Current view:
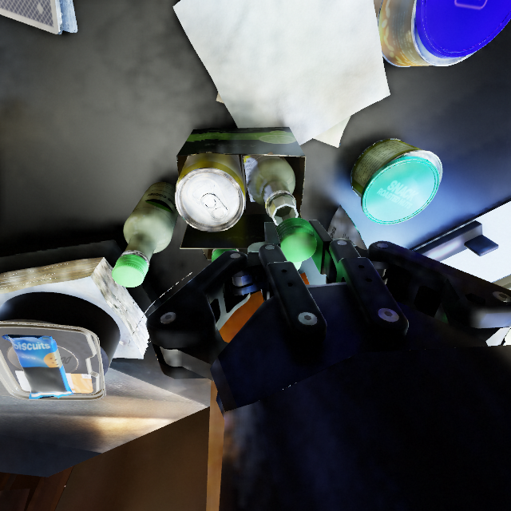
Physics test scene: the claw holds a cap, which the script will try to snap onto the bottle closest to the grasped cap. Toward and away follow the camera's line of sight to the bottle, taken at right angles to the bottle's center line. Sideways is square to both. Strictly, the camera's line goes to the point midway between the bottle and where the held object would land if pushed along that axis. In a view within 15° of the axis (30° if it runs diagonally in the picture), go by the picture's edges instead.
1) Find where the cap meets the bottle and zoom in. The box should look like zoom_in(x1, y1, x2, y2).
zoom_in(260, 170, 360, 270)
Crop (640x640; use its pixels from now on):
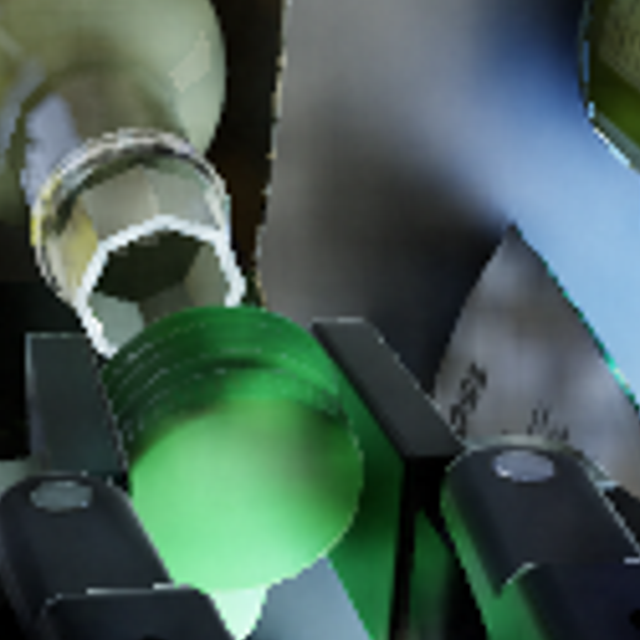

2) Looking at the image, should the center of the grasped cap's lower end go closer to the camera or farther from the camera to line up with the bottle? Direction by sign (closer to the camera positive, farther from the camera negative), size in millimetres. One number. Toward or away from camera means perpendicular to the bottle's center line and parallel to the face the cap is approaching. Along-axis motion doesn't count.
-2

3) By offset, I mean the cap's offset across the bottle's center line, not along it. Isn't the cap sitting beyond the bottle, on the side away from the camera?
No
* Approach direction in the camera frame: [-0.10, -0.60, 0.79]
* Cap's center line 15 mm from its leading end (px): (232, 491)
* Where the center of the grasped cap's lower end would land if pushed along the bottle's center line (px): (155, 278)
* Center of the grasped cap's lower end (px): (207, 400)

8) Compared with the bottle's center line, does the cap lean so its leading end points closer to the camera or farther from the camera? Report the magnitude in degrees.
Closer, 3 deg
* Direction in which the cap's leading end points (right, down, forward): [-0.05, -0.66, 0.75]
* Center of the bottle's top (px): (159, 295)

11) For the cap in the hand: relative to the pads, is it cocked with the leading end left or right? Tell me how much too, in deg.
0 deg

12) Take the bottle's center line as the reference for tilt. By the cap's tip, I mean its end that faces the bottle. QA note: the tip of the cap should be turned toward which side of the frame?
Left

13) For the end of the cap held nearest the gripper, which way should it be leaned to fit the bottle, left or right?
right
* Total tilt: 5 deg
